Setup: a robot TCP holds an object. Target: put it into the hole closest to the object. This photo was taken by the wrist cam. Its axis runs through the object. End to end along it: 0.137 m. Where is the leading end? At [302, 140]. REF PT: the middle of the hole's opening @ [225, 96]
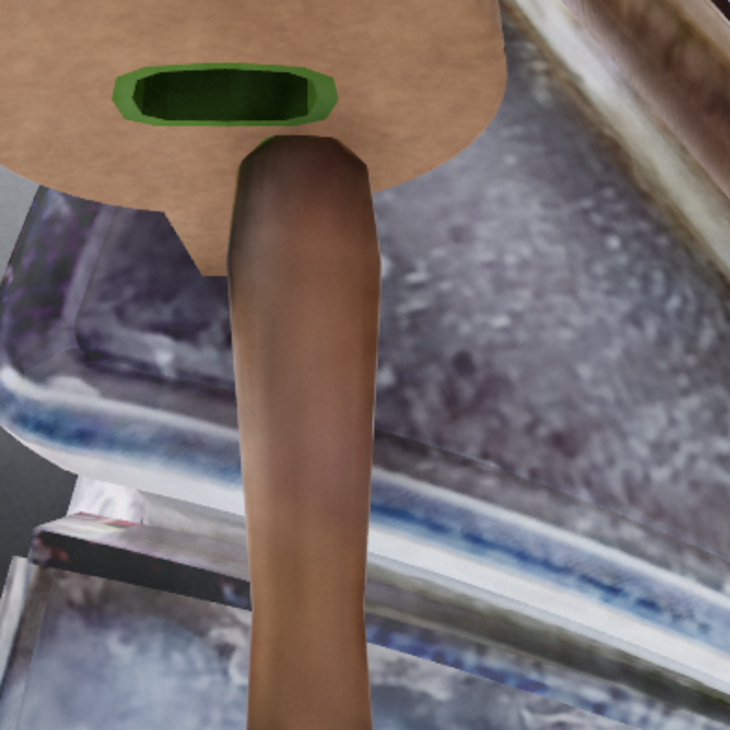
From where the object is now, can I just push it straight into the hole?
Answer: Not yet. Tilt the object's tail end 5° further from the camera, pivoting on its leading end. Move the object 10.6 mm to the left. Then guide it straight in.
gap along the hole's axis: 9.5 mm
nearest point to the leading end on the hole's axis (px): [224, 145]
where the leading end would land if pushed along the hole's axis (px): [302, 91]
